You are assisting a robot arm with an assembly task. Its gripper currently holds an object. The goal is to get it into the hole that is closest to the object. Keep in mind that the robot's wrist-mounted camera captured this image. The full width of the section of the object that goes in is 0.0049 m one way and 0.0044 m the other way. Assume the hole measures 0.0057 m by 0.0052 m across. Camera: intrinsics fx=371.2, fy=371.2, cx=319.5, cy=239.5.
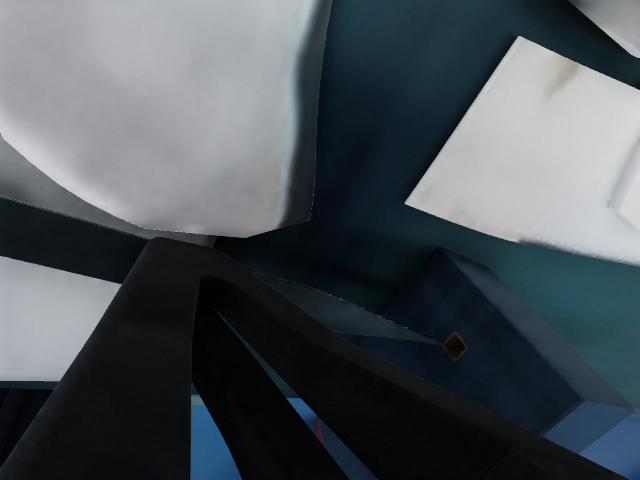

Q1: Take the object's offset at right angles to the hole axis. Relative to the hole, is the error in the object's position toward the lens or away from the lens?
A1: Away from the lens
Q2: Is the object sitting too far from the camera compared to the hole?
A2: Yes
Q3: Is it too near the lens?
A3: No
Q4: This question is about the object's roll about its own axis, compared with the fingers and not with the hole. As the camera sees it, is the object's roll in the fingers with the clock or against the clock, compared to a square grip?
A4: against the clock
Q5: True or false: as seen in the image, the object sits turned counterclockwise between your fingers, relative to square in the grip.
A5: True
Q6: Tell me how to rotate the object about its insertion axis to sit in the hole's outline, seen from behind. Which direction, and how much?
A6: Clockwise, 26 degrees
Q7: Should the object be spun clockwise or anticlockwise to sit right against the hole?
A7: clockwise
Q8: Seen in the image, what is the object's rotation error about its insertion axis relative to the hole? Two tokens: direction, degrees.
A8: anticlockwise 26
